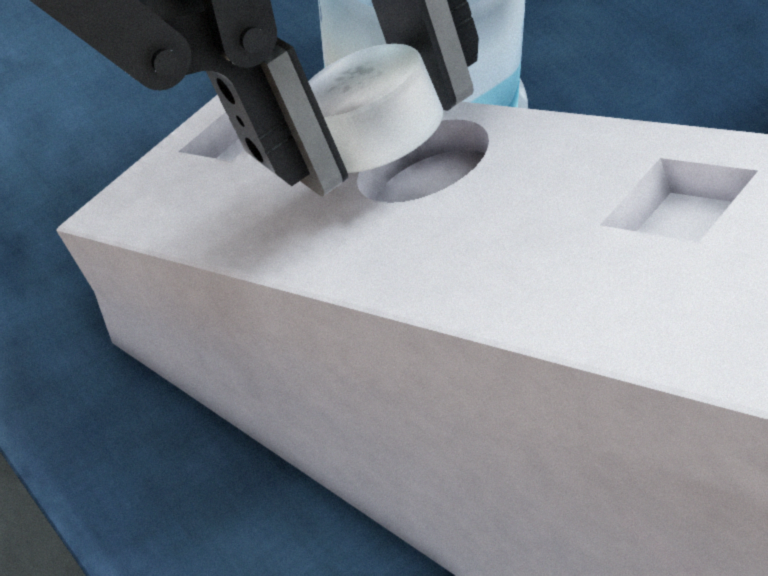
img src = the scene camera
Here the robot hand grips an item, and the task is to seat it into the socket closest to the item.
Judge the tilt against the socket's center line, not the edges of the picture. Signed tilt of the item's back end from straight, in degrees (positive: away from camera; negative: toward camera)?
+2°
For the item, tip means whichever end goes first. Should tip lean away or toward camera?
away
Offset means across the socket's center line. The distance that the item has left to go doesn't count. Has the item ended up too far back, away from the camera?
No
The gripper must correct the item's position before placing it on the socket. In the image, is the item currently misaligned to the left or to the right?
To the left
